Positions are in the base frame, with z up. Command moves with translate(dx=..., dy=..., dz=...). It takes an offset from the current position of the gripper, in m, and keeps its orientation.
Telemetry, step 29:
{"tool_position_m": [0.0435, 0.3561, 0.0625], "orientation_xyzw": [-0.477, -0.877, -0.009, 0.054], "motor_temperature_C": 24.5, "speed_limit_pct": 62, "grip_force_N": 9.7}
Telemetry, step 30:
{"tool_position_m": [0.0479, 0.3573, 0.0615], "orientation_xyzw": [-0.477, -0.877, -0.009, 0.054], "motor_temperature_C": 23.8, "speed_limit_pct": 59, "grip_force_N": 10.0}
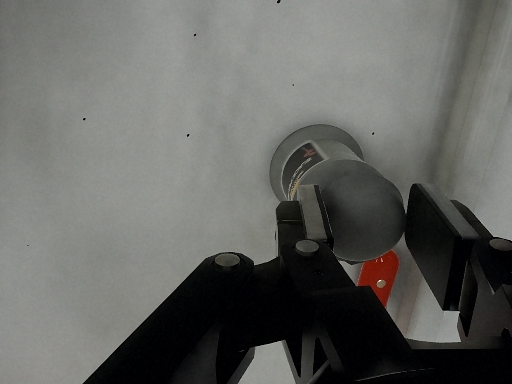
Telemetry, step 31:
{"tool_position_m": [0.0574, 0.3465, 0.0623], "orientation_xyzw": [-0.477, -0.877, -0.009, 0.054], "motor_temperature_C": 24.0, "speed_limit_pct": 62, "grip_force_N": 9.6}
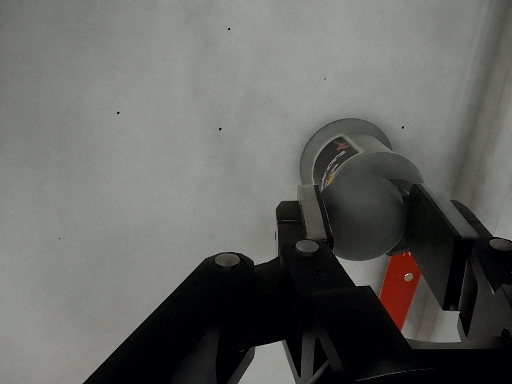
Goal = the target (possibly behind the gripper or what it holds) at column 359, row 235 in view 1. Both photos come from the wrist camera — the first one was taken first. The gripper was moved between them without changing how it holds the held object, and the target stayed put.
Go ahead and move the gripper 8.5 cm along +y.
translate(dx=0.0000, dy=0.0850, dz=0.0000)
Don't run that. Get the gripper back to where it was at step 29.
translate(dx=-0.0139, dy=0.0096, dz=0.0002)
